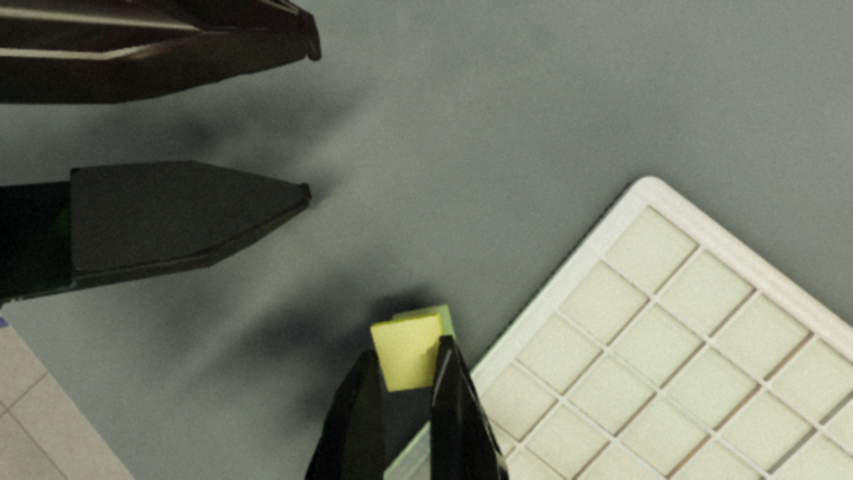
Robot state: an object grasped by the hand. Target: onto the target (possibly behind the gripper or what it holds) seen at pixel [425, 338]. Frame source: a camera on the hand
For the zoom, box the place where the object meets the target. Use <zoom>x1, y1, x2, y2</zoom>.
<zoom>310, 230, 490, 410</zoom>
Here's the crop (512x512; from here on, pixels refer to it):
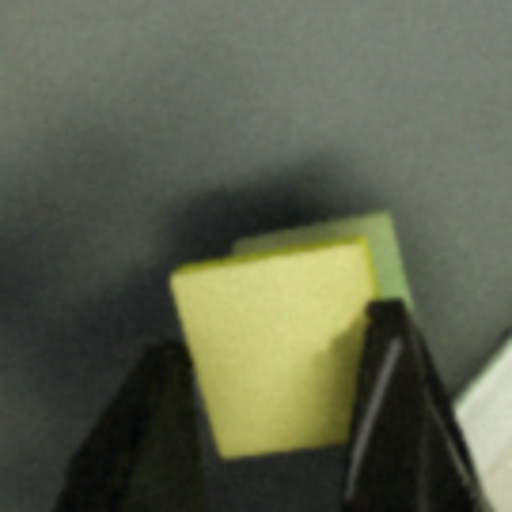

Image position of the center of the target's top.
x=327, y=306

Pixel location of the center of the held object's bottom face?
x=293, y=343

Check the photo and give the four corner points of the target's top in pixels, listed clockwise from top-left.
x=229, y=245, x=388, y=212, x=426, y=368, x=268, y=398

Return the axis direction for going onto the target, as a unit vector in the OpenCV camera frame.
[0.09, -0.09, 0.99]

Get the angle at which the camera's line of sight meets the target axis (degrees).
21

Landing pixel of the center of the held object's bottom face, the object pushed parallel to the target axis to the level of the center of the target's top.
x=318, y=267

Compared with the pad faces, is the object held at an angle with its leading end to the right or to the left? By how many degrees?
Hard to tell from this view: probably between 17° left and 21° right. I'd look again from closer, or from another side.

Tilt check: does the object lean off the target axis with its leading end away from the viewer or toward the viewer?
toward

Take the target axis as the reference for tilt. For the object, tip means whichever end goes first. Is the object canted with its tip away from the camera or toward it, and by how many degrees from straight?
Tip toward the camera, 6°

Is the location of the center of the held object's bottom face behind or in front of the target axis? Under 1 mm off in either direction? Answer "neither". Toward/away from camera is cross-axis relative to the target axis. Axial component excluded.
in front

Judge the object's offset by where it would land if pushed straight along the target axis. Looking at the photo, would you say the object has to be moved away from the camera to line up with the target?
Yes

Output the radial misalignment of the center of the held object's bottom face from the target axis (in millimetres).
7
